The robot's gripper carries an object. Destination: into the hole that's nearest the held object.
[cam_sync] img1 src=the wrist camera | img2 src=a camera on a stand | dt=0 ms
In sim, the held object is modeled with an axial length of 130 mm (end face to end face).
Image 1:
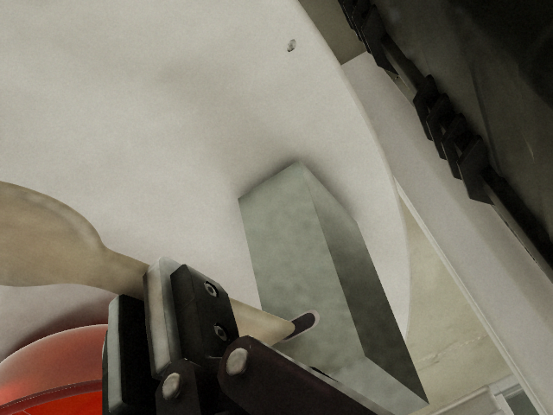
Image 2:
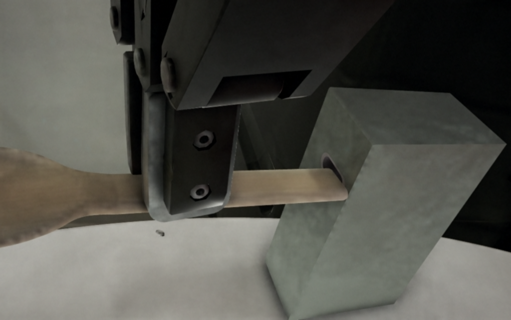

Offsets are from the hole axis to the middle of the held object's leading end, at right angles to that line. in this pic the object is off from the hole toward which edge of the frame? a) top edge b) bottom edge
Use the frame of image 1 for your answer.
b
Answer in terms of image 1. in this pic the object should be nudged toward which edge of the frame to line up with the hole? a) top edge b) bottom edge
a
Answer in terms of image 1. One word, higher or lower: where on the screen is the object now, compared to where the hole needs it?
lower
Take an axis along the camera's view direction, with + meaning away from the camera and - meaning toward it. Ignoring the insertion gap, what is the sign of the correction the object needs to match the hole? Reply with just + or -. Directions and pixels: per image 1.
-
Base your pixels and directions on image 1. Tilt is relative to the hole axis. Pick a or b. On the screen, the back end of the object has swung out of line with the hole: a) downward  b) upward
a
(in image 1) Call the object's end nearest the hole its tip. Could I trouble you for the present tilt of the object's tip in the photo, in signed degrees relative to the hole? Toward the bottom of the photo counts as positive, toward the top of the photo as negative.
-8°
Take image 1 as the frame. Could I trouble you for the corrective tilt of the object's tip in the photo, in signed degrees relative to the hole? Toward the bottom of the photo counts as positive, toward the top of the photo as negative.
+8°
